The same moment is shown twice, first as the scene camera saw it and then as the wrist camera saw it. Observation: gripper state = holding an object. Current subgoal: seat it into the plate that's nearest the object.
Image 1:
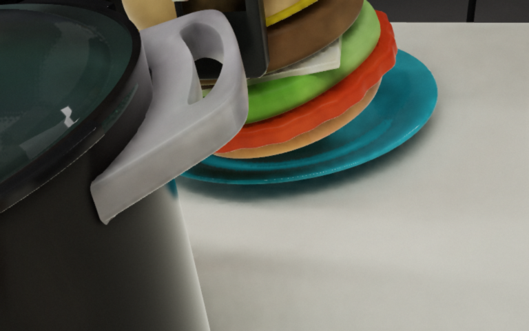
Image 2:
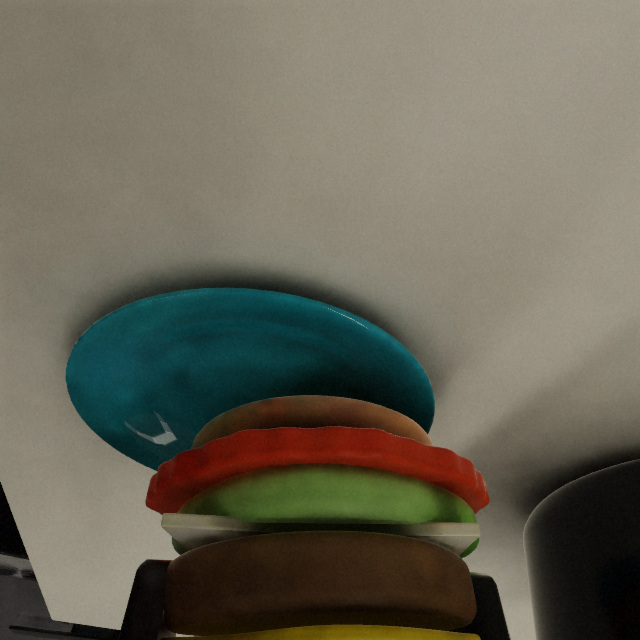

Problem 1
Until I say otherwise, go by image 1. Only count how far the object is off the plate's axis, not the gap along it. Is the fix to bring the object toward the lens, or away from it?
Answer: Away from the lens, 16 mm.
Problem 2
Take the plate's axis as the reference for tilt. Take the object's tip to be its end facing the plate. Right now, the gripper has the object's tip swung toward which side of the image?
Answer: Right
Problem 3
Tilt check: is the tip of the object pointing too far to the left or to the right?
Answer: right
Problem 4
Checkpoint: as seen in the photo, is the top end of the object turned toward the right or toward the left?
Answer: left
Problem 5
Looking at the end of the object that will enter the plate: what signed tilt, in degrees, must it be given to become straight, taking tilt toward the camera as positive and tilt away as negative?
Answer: 4°
